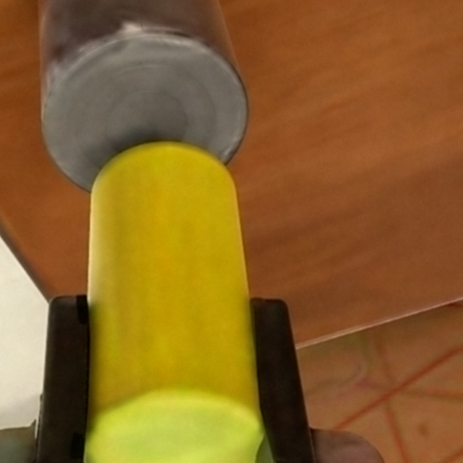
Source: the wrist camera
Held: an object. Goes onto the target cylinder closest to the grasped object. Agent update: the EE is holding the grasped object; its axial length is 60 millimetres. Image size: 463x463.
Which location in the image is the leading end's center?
(163, 196)
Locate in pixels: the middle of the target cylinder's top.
(146, 126)
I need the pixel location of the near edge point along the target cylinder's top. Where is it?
(130, 34)
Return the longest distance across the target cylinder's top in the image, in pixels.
209 px
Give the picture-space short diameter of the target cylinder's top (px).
171 px
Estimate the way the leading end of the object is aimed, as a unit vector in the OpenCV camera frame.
[-0.01, -0.76, 0.65]
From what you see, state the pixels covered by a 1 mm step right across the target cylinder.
4.8
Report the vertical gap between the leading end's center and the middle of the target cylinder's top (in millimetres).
12.1 mm
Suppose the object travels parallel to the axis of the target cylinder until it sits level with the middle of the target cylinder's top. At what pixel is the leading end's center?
(157, 159)
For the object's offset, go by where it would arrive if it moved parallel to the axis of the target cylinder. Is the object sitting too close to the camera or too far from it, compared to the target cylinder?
Too far
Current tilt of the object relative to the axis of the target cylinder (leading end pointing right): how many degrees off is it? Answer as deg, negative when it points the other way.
5
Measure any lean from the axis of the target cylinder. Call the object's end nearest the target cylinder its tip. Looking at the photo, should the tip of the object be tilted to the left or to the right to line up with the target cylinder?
To the left.
